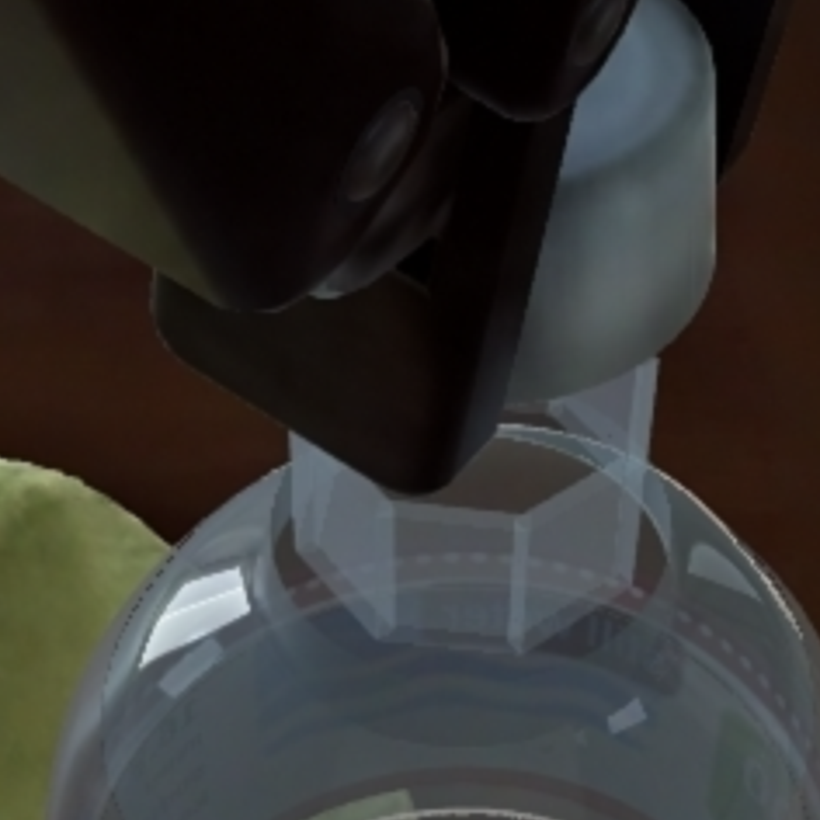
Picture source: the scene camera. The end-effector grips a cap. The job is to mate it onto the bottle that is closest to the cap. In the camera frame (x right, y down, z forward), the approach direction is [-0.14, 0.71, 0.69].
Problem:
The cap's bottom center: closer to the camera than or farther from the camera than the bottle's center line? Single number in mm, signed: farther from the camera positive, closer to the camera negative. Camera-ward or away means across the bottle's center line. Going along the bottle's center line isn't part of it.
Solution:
9.2
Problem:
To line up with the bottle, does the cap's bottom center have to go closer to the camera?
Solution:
yes
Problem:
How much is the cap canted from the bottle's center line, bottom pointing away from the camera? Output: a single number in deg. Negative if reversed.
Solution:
-2
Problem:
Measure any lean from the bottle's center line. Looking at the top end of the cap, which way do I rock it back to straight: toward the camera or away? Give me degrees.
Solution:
Toward the camera, 2°
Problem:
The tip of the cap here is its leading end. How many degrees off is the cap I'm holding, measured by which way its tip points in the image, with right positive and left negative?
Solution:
4°
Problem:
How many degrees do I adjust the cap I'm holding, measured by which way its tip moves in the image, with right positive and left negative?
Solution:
-4°
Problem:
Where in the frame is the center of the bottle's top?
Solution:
(479, 392)
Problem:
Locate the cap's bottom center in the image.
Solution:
(493, 253)
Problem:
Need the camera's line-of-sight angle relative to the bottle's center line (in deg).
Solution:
43°
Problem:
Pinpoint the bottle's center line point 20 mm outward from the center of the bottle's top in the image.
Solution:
(487, 165)
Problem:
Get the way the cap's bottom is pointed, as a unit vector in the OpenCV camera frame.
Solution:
[-0.06, 0.74, 0.66]
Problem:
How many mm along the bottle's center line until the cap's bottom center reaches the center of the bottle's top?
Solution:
3.9 mm
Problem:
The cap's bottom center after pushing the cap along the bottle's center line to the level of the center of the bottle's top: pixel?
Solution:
(492, 293)
